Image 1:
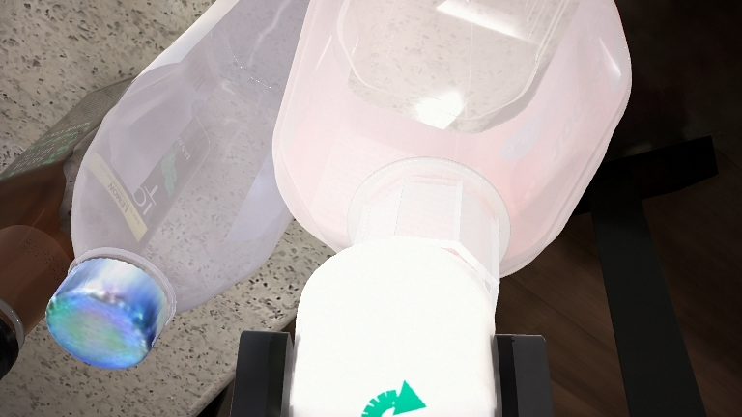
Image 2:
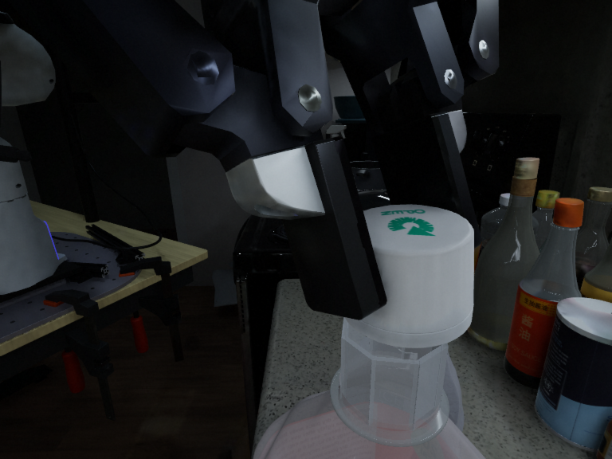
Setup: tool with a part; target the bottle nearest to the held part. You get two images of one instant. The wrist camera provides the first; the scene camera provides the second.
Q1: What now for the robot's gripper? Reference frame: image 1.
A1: Swing the part's back end 6° left, pivoting on its leading end. Move the part 3.9 mm right. Then slide it straight on.
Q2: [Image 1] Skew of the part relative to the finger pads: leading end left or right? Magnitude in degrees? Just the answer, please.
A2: 0°
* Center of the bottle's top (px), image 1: (420, 299)
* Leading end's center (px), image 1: (395, 318)
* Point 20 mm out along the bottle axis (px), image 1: (410, 382)
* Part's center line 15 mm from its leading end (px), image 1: (395, 383)
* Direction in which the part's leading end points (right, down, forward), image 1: [0.03, -0.54, 0.84]
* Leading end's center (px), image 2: (403, 305)
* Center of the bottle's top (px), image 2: (392, 329)
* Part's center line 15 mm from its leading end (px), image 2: (404, 255)
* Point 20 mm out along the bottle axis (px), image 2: (397, 259)
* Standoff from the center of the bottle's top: 5.6 mm
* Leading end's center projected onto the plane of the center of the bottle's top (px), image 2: (402, 324)
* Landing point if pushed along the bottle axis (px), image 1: (398, 296)
